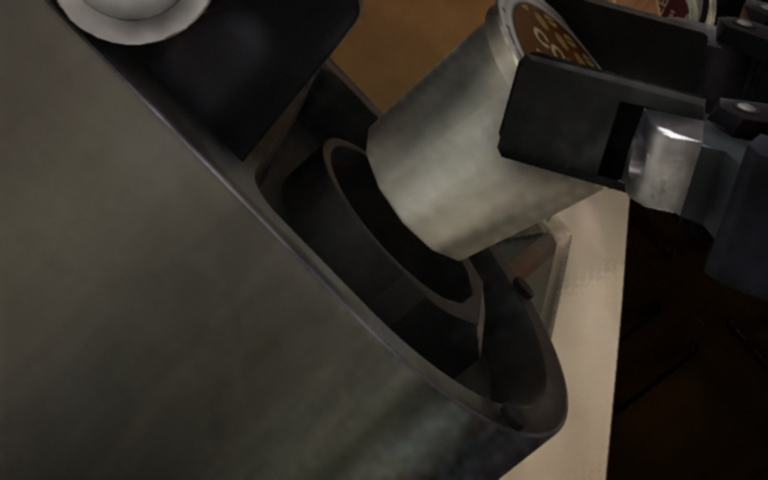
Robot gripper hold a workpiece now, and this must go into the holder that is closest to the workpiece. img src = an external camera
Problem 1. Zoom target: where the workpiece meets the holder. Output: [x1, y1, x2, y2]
[240, 60, 550, 370]
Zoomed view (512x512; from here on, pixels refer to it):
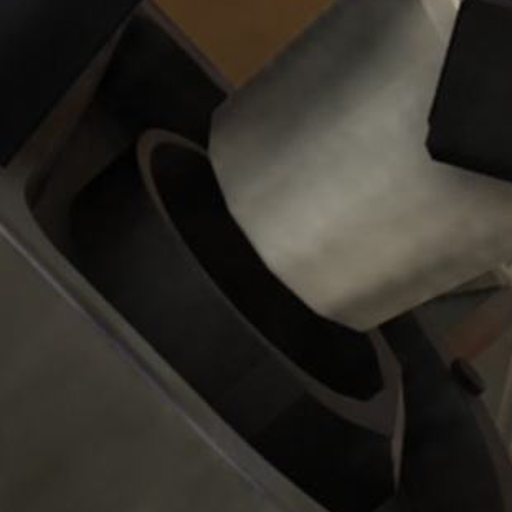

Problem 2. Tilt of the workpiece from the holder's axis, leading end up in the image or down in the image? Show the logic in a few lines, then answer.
Leading end at [296, 219]
20 mm back along its center line: [409, 139]
If it were straight, that would be at [405, 125]
The difference has a component of 13.3 px down in the image
At about 7.5 px/mm, that's 13.3 / 7.5 = 1.8 mm
Its rear end leans asin(1.8 / 20) = 5° that way, so its leading end points up in the image
Final answer: Up

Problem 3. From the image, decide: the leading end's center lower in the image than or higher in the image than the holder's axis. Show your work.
Leading end at [296, 219], holder at [266, 272]
Gap along the axis ≈ 7.6 mm
Pushed straight in, it lands at [256, 254]
Its miss has a component of 20.5 px up in the image
Scale that way ≈ 7.33 px/mm
Offset = 20.5 / 7.33 = 2.8 mm
Final answer: Higher

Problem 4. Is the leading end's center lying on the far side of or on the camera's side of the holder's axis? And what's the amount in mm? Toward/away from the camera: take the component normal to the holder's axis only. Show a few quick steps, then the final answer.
Leading end at [296, 219], holder at [266, 272]
Gap along the axis ≈ 7.6 mm
Pushed straight in, it lands at [256, 254]
Its miss has a component of 3.7 px away from the camera
Scale that way ≈ 2.12 px/mm
Offset = 3.7 / 2.12 = 1.7 mm
Final answer: 1.7 mm to the far side

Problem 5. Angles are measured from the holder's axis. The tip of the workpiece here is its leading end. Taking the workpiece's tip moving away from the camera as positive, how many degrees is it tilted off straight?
7°
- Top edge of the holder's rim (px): [156, 144]
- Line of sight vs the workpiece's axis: 67°
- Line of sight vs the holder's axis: 73°
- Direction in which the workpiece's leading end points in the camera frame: [-0.74, 0.52, 0.42]
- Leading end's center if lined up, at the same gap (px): [307, 237]
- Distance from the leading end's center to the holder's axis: 3.3 mm
